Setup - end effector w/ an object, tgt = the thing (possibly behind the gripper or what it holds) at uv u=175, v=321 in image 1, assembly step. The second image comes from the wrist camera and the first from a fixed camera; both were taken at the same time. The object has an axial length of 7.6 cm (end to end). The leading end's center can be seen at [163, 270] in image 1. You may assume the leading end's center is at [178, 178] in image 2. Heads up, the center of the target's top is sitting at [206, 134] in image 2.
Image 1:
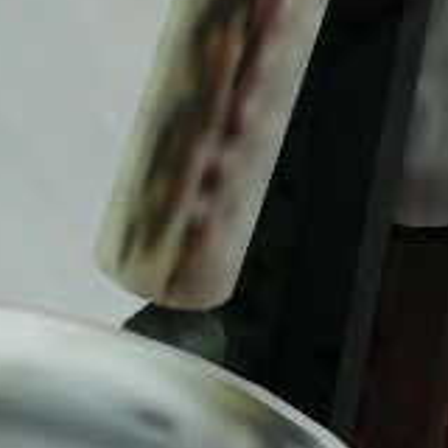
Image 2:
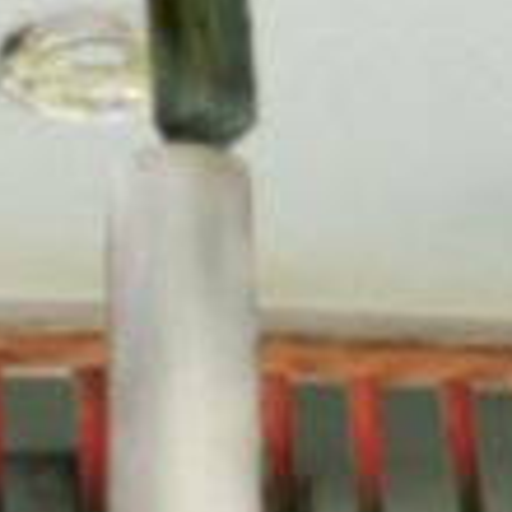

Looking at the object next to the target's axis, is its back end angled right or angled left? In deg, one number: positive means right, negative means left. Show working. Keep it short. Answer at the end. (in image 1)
Leading end at [163, 270]
20 mm back along its center line: [228, 67]
If it were straight, that would be at [195, 61]
The difference has a component of 33.3 px right
At about 12.01 px/mm, that's 33.3 / 12.01 = 2.8 mm
Its back end leans asin(2.8 / 20) = 8° that way, so its leading end points left
Final answer: 8
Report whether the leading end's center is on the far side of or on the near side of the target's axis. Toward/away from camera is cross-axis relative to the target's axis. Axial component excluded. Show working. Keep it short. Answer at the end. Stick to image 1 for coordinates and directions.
Image 1: leading end at [163, 270], target at [175, 321]
Image 2: leading end at [178, 178], target at [206, 134]
Let g be the gap along the axis, d the offset away from image 1's camera, and s the offset to the right in image 1
s ≈ -1.7 mm
In image 1 it looks 4.1 mm out along the axis: 0.87 g + 0.49 d = 4.1
In image 2 it looks -2.6 mm across the axis (right is positive): -1.0 d + 0.04 s = -2.6
Solving: g = 3.3 mm, d = 2.5 mm
Final answer: far side
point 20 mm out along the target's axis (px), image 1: [208, 114]
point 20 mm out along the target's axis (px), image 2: [214, 361]
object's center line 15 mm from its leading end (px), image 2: [181, 340]
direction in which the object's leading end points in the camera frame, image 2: [0.00, -0.97, 0.26]
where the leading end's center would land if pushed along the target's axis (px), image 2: [177, 142]
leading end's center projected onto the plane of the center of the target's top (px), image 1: [157, 304]
